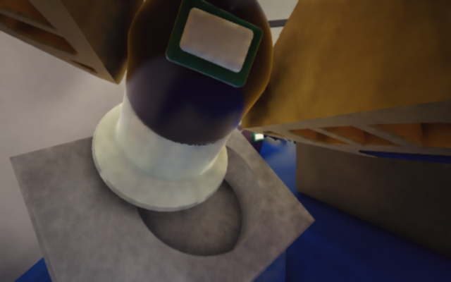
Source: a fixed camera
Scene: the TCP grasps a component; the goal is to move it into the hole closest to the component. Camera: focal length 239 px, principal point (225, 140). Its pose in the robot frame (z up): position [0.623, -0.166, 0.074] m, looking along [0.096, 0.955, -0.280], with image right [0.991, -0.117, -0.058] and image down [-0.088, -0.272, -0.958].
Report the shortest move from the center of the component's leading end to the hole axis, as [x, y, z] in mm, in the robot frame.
[13.9, -7.5, -11.1]

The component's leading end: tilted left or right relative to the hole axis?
Left

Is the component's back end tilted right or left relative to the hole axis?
Right

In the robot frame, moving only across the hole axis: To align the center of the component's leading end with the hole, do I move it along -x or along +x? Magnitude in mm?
+x, 13.9 mm

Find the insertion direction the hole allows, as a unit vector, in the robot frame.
[-0.33, 0.54, -0.77]

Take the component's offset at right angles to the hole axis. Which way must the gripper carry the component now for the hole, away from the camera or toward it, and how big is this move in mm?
Toward the camera, 6.8 mm.

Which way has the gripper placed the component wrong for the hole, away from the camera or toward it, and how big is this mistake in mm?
Away from the camera, 6.8 mm.

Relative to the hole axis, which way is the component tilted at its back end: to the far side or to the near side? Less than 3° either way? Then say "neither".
Near side

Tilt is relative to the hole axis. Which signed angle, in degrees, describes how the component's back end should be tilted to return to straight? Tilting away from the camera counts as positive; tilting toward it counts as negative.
+4°
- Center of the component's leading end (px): (166, 148)
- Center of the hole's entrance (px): (203, 186)
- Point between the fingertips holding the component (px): (187, 94)
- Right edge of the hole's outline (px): (262, 208)
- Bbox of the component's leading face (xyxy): [92, 99, 225, 212]
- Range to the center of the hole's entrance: 9.2 cm
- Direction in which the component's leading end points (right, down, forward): [-0.39, 0.55, 0.74]
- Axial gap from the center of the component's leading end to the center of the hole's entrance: 4.4 mm
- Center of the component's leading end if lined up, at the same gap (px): (206, 180)
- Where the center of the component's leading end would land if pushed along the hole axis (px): (164, 155)
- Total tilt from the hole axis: 6°
